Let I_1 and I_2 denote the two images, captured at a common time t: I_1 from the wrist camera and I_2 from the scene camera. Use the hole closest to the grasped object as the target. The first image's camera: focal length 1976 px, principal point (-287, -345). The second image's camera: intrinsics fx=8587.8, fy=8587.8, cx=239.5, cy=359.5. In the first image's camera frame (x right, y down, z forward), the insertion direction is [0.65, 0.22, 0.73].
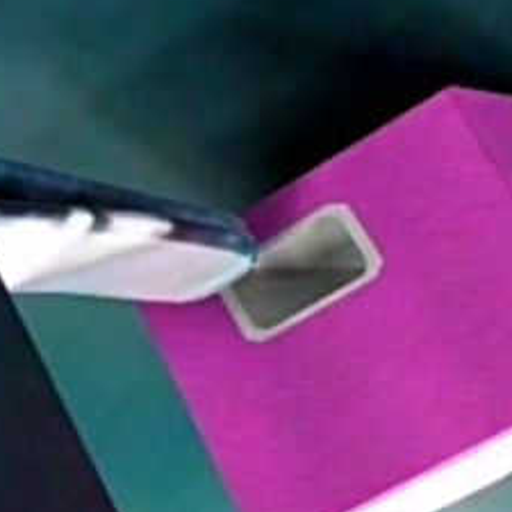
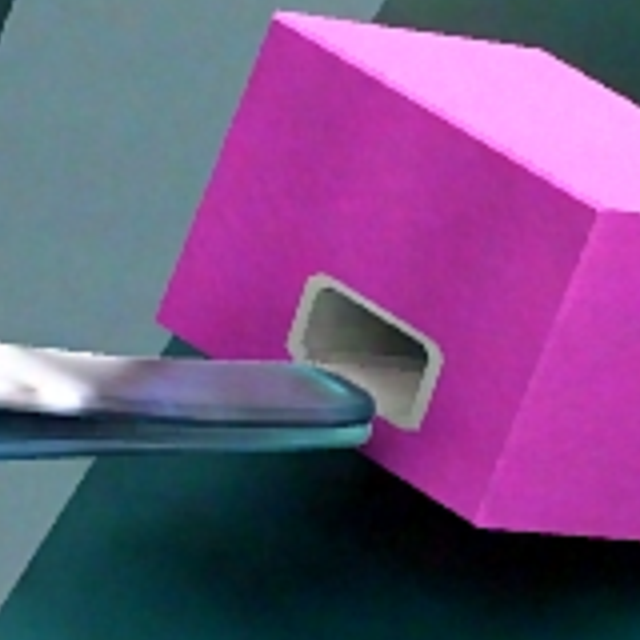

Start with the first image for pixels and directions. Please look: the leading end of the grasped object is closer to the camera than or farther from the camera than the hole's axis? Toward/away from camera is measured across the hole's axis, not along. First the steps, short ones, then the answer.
The first image: leading end at (224, 264), hole at (296, 272)
The second image: leading end at (347, 403), hole at (364, 351)
Let g be the gap along the axis, d the offset away from the first image's camera, and s the offset downward in the first image
s ≈ -0.7 mm
In the first image it looks 5.5 mm out along the axis: 0.42 g + 0.91 d = 5.5
In the second image it looks 0.7 mm out along the axis: 0.65 g - 0.52 d - 0.55 s = 0.7
Solving: g = 3.9 mm, d = 4.3 mm
So: Farther
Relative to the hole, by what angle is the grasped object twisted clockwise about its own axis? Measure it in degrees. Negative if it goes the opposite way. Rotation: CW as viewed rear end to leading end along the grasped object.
-3
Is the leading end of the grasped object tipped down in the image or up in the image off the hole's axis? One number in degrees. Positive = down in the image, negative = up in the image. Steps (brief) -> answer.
Leading end at (224, 264)
20 mm back along its center line: (94, 246)
If it were straight, that would be at (97, 265)
The difference has a component of 18.6 px up in the image
At about 14.29 px/mm, that's 18.6 / 14.29 = 1.3 mm
Its rear end leans asin(1.3 / 20) = 4° that way, so its leading end points down in the image
So: 4
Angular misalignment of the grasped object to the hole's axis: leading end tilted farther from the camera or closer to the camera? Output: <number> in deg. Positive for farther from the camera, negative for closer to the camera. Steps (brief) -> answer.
If it were straight, the grasped object would be seen about 27° from end-on
It's seen about 27° from end-on
Its rear end leans 27 - 27 = 0°
So: 0
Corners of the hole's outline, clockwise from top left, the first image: (224, 274), (336, 207), (371, 270), (256, 336)
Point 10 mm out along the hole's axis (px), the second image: (266, 341)
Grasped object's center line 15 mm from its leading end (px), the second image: (192, 400)
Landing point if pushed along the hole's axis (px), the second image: (385, 407)
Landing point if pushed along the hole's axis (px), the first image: (246, 264)
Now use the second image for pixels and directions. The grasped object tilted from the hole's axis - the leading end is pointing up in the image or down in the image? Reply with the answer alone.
Up
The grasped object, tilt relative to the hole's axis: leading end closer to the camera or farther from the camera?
Closer
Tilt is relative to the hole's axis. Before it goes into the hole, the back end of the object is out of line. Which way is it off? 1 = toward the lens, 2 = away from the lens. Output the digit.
2
